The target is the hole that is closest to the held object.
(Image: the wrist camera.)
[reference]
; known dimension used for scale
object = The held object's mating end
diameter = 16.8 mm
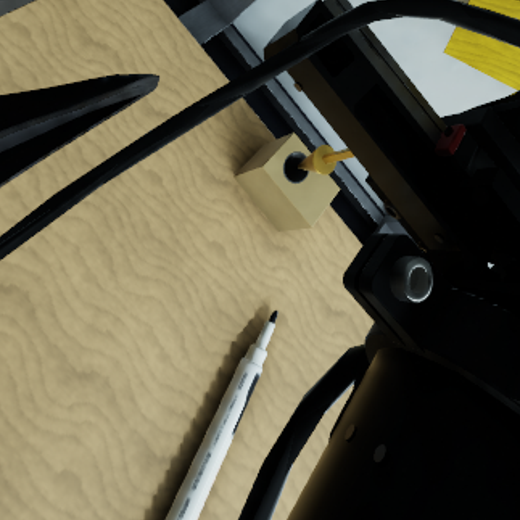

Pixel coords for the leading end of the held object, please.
[298, 166]

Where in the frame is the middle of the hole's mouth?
[296, 167]

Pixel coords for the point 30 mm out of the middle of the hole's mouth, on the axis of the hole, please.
[318, 160]

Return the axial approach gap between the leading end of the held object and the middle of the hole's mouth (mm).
8

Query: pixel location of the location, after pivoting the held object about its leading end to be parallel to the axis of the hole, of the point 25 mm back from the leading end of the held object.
[316, 160]

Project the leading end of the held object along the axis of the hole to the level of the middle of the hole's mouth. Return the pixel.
[293, 168]

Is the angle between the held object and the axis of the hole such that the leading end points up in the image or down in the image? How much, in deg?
1° up

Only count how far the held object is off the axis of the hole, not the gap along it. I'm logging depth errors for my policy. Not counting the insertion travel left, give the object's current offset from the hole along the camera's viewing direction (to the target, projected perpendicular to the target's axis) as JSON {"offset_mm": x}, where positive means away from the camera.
{"offset_mm": -2}

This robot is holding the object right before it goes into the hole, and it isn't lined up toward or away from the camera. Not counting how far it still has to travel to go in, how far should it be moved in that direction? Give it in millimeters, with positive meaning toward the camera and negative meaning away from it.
-2 mm
